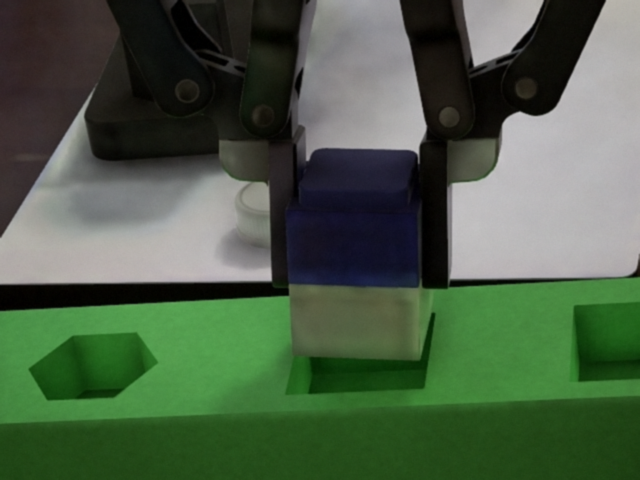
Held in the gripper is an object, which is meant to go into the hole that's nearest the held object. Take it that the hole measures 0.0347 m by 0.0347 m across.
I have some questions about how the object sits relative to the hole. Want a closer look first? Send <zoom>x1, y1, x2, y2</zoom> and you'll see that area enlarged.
<zoom>140, 20, 520, 400</zoom>
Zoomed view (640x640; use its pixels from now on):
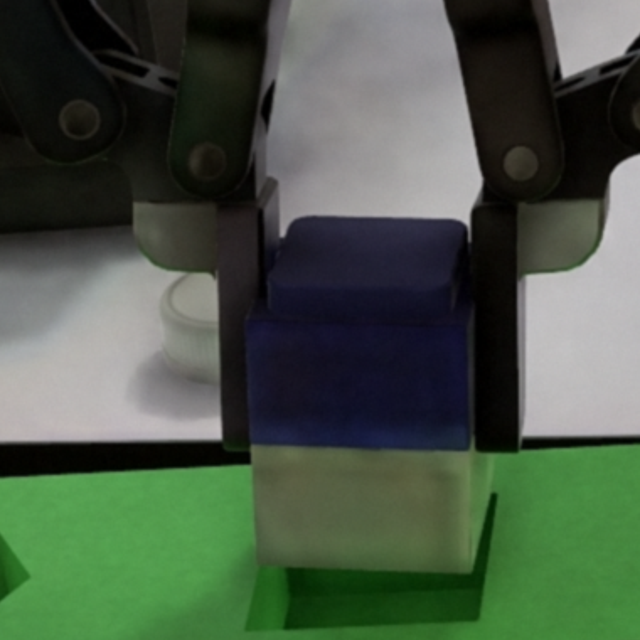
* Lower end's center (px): (377, 522)
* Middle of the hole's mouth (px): (373, 560)
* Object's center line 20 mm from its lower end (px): (373, 400)
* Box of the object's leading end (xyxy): [255, 472, 495, 575]
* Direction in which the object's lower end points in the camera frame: [0.04, 0.91, 0.41]
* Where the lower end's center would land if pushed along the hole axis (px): (382, 552)

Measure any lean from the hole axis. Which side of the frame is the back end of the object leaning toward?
Right

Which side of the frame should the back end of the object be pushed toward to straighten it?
Left

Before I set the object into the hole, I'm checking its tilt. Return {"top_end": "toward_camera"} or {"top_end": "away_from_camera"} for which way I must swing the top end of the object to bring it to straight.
{"top_end": "toward_camera"}

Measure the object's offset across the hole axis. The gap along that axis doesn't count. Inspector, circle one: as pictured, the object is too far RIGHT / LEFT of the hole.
Right

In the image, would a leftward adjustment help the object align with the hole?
Yes

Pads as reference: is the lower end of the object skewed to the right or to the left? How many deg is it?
0 degrees

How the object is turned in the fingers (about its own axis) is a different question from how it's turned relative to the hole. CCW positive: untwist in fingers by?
+2°

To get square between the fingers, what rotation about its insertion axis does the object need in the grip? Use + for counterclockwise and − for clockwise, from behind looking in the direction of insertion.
2°

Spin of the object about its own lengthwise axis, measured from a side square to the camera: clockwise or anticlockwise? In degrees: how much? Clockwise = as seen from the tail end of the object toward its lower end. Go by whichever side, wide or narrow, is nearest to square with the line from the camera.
8 degrees clockwise

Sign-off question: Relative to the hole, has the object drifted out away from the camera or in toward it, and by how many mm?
Out away from the camera, 1.8 mm

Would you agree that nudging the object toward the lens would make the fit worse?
No
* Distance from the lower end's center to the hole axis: 2.3 mm
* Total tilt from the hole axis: 8 degrees
